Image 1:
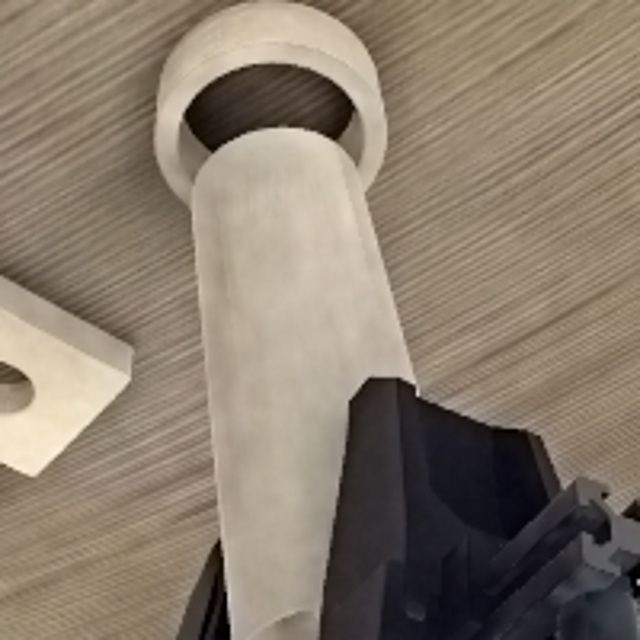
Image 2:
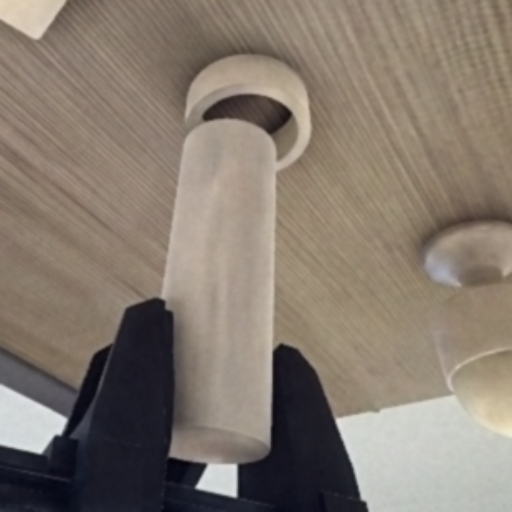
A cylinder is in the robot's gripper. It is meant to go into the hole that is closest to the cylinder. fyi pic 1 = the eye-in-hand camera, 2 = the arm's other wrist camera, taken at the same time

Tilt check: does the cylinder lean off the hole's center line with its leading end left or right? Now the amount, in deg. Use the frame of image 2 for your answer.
3° right
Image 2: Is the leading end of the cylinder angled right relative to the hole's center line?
yes
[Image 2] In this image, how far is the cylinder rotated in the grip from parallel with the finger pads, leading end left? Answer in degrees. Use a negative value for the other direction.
0
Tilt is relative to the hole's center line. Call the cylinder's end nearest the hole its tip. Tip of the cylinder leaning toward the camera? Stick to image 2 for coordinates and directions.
Yes
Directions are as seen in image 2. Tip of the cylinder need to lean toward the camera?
No
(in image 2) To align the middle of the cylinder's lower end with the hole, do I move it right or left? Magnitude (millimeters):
5.6 mm right
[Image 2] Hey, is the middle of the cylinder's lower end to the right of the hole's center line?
no
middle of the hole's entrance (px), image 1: [270, 144]
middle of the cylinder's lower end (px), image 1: [275, 192]
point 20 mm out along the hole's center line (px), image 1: [274, 214]
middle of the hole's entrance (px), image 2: [247, 134]
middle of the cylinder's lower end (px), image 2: [229, 149]
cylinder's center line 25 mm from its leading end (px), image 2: [224, 213]
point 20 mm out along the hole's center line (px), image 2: [248, 179]
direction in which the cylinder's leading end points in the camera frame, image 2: [0.09, -0.78, 0.61]
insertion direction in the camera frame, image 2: [0.04, -0.73, 0.68]
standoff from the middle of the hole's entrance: 6.7 mm
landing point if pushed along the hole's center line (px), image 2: [229, 135]
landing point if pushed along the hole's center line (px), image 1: [274, 170]
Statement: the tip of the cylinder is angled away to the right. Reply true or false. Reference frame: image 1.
false
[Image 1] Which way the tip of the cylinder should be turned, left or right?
It should be turned to the right.
